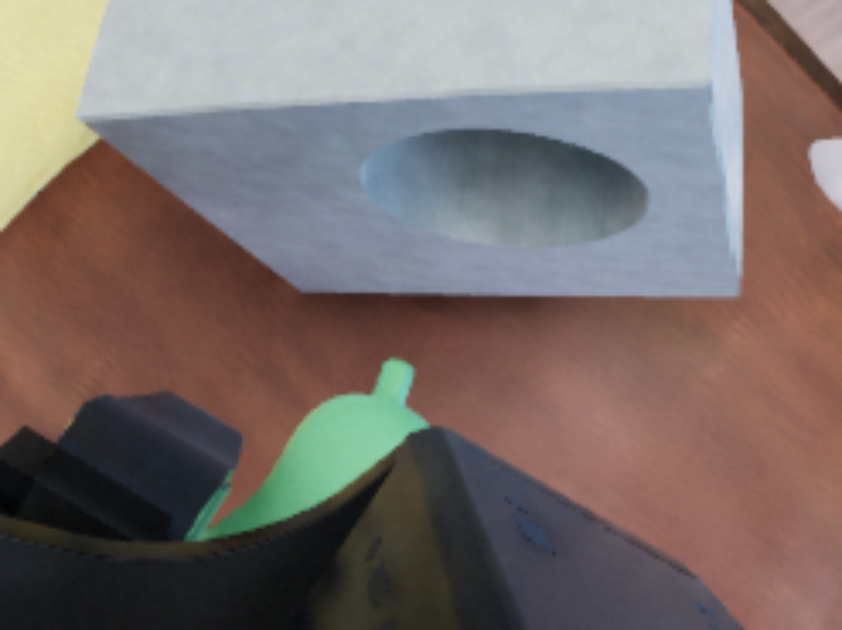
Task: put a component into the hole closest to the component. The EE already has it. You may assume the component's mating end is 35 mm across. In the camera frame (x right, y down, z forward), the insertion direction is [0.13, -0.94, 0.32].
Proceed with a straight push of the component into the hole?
No. Swing the component's rear end 10° right and 7° to the far side, pivoting on its leading end. Shift the component 11.3 mm right and 4.7 mm to the near side. Then slide it straight in.
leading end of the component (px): (400, 363)
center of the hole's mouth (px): (503, 195)
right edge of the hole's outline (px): (646, 212)
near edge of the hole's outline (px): (516, 131)
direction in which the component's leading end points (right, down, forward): [0.31, -0.86, 0.41]
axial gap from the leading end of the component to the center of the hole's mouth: 24.4 mm
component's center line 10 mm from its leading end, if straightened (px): (391, 435)
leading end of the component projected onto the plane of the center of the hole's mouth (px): (422, 198)
